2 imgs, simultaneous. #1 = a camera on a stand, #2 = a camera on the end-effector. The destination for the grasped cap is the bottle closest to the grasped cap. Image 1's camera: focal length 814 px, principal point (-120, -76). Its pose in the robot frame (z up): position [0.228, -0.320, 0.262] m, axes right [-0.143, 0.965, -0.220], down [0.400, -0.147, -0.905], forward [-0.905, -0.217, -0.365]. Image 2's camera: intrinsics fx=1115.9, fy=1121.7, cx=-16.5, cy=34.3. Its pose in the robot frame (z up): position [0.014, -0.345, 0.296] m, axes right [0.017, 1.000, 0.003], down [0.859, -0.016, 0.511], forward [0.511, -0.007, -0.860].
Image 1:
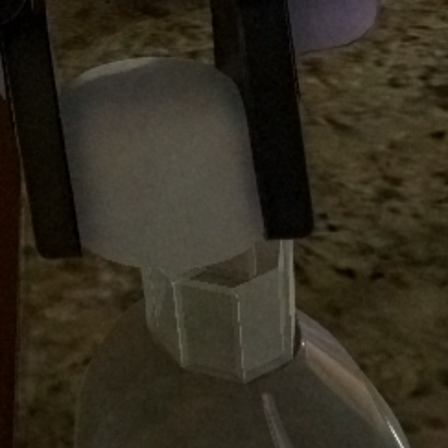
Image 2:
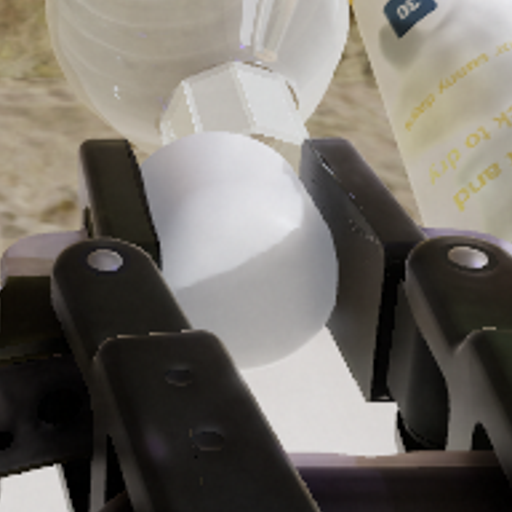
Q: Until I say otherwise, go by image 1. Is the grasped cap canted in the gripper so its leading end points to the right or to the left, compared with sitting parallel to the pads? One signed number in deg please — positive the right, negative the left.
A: 0
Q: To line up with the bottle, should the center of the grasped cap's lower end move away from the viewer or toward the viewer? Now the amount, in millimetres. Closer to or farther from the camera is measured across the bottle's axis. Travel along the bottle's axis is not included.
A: 2 mm away
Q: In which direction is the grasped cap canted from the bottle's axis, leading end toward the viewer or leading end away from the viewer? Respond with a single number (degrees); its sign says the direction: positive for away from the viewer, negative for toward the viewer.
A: -15
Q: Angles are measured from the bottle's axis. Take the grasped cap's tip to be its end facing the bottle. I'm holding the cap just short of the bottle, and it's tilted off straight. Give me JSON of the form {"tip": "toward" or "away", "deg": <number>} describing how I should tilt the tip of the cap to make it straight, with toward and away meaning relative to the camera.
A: {"tip": "away", "deg": 15}
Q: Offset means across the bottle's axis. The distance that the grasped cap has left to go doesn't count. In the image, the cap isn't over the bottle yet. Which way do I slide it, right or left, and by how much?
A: Right, 7 mm
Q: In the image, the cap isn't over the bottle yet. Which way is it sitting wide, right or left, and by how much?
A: Left, 7 mm
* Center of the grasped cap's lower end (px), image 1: (165, 219)
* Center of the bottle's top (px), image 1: (213, 236)
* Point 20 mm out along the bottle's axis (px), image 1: (203, 133)
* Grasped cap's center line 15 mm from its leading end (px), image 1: (150, 127)
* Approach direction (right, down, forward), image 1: [0.22, 0.90, 0.36]
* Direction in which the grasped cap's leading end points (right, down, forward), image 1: [0.18, 0.98, 0.11]
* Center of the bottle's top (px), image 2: (252, 186)
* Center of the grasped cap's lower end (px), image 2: (211, 219)
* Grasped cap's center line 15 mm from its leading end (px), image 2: (232, 265)
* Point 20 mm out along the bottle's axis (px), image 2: (282, 277)
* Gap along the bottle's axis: 6 mm
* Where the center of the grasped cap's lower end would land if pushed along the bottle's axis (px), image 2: (205, 196)
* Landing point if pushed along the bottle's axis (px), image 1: (168, 246)
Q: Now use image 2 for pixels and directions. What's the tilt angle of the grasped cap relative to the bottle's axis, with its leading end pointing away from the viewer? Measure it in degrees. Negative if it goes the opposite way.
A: +15
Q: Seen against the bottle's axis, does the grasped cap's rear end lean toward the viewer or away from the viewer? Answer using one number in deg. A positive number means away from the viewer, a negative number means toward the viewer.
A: -15
